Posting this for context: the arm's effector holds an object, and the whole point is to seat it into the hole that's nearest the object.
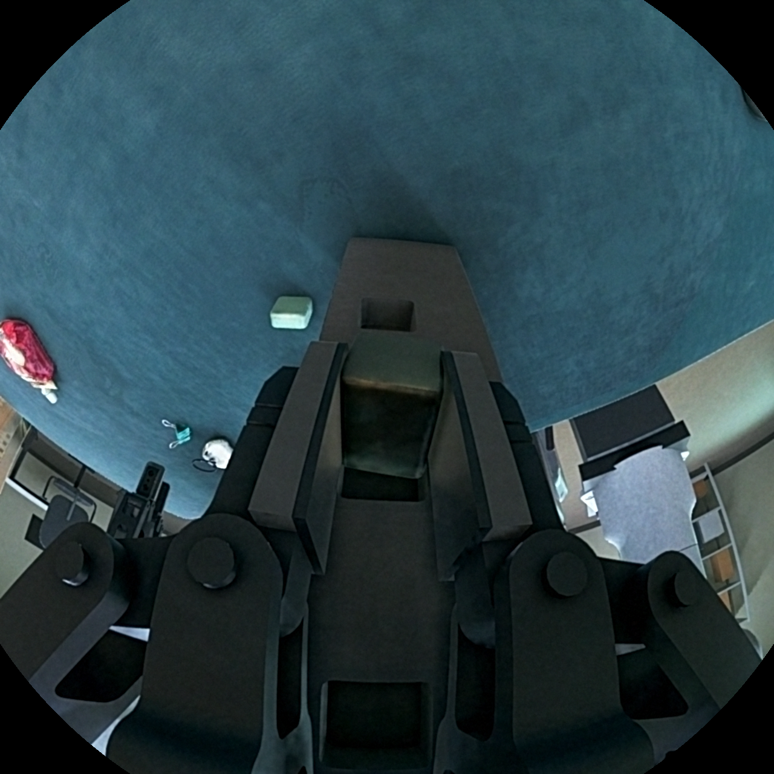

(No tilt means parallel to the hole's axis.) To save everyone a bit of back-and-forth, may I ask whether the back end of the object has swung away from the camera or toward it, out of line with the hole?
Away
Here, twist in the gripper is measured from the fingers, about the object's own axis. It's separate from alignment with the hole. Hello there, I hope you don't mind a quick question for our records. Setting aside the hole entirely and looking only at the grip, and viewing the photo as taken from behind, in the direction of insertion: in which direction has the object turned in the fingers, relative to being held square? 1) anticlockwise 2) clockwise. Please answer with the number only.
2
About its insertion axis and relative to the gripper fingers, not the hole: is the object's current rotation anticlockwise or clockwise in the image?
clockwise
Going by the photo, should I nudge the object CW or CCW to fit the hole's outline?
Nudge it 8.3° CCW.
